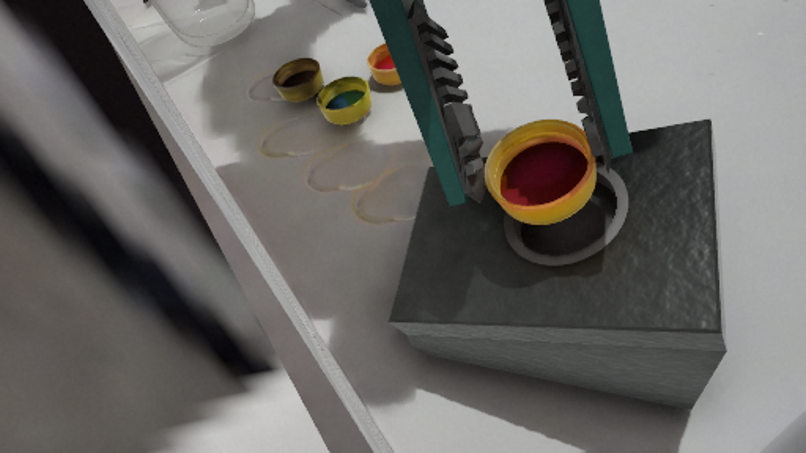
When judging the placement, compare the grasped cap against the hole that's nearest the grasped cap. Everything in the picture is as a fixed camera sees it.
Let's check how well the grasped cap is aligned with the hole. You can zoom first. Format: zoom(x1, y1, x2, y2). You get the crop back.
zoom(480, 100, 700, 320)
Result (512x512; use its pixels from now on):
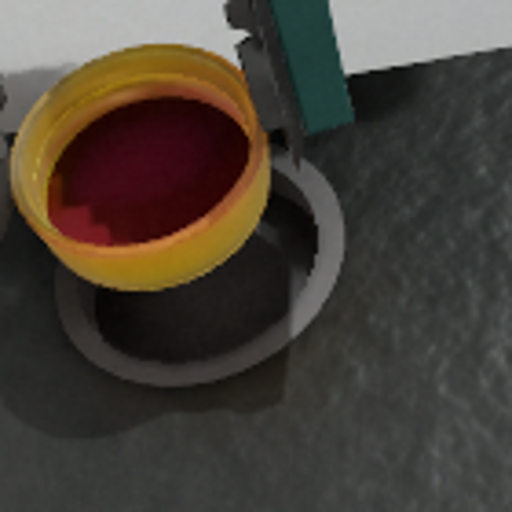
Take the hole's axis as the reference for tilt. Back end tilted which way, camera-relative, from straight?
Toward the camera.
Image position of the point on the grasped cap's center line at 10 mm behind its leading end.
(132, 145)
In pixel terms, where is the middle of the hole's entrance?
(190, 255)
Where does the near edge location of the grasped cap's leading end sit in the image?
(202, 280)
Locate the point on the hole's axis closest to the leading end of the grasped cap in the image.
(162, 209)
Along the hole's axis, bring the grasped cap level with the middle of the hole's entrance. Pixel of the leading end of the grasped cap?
(181, 243)
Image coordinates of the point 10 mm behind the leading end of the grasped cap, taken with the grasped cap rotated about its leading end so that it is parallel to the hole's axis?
(121, 143)
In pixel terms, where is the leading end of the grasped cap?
(153, 196)
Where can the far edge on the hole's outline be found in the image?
(143, 177)
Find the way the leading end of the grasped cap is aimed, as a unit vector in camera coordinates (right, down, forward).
[0.44, 0.47, 0.76]
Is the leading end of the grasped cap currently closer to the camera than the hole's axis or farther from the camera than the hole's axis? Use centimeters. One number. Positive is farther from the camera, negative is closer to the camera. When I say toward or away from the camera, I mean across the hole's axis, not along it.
0.22
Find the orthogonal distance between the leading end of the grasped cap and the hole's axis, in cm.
0.22
